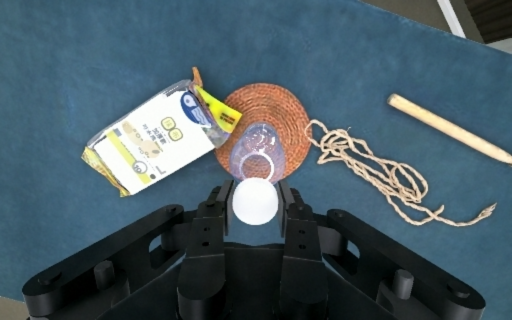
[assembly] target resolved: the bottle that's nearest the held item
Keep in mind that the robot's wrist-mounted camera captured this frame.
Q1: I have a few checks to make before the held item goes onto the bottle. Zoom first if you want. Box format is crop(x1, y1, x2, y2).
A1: crop(210, 130, 310, 230)
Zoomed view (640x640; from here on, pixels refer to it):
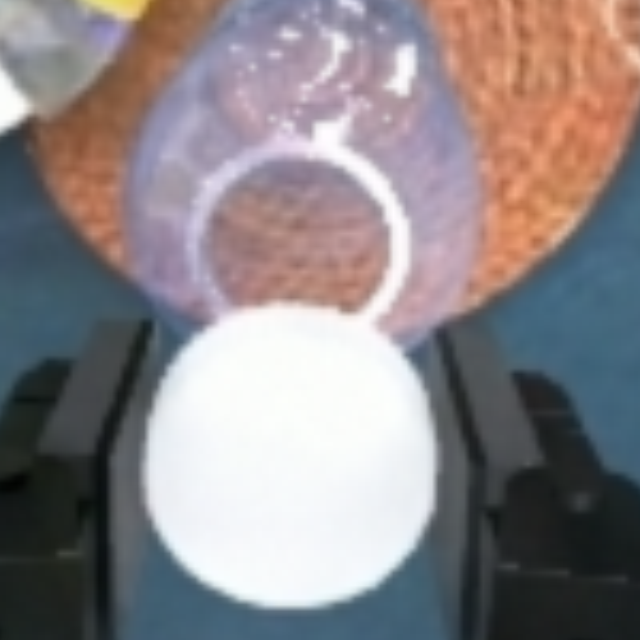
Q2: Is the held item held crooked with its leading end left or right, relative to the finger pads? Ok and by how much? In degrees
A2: 0 degrees
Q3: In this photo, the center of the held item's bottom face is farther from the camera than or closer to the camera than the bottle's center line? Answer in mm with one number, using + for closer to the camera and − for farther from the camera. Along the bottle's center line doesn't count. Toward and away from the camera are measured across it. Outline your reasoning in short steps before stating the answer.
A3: Leading end at (291, 436), bottle at (297, 247)
Gap along the axis ≈ 38.3 mm
Pushed straight on, it lands at (302, 316)
Its miss has a component of 68.0 px farther from the camera
Scale that way ≈ 6.93 px/mm
Offset = 68.0 / 6.93 = 9.8 mm
=> -9.8
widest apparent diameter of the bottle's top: 228 px
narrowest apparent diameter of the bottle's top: 215 px
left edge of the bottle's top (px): (184, 235)
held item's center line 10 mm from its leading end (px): (290, 476)
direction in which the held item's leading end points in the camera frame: [0.01, -0.26, 0.97]
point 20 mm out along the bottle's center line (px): (291, 296)
